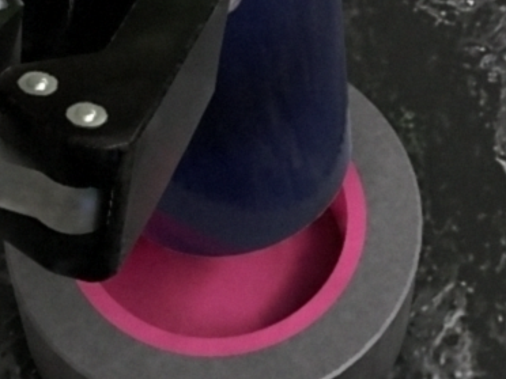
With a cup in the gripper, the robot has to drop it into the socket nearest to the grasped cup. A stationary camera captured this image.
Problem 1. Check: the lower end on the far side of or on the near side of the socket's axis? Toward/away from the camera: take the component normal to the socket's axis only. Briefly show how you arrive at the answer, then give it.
Lower end at (231, 161), socket at (214, 214)
Gap along the axis ≈ 9.9 mm
Pushed straight in, it lands at (232, 180)
Its miss has a component of 33.1 px to the far side
Scale that way ≈ 3.56 px/mm
Offset = 33.1 / 3.56 = 9.3 mm
Answer: Far side
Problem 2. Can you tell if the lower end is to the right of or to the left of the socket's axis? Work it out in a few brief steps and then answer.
Lower end at (231, 161), socket at (214, 214)
Gap along the axis ≈ 9.9 mm
Pushed straight in, it lands at (232, 180)
Its miss has a component of 18.7 px right
Scale that way ≈ 4.03 px/mm
Offset = 18.7 / 4.03 = 4.6 mm
Answer: Right
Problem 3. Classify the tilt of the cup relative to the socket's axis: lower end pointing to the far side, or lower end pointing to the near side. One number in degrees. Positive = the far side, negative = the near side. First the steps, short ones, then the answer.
If it were straight, the cup would be seen about 29° from end-on
It's seen about 40° from end-on
Its upper end leans 40 - 29 = 11° to the far side, so its lower end points to the near side
Answer: -11
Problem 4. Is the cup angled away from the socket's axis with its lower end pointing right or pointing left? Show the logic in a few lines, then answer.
Lower end at (231, 161)
20 mm back along its center line: (217, 109)
If it were straight, that would be at (231, 121)
The difference has a component of 13.3 px left
At about 4.22 px/mm, that's 13.3 / 4.22 = 3.2 mm
Its upper end leans asin(3.2 / 20) = 9° that way, so its lower end points right
Answer: Right
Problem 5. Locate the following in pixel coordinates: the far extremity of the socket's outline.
(211, 100)
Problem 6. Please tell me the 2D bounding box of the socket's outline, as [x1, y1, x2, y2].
[80, 100, 346, 337]
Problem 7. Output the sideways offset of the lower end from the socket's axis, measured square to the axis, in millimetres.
10.4 mm
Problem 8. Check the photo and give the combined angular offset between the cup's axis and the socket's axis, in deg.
14°
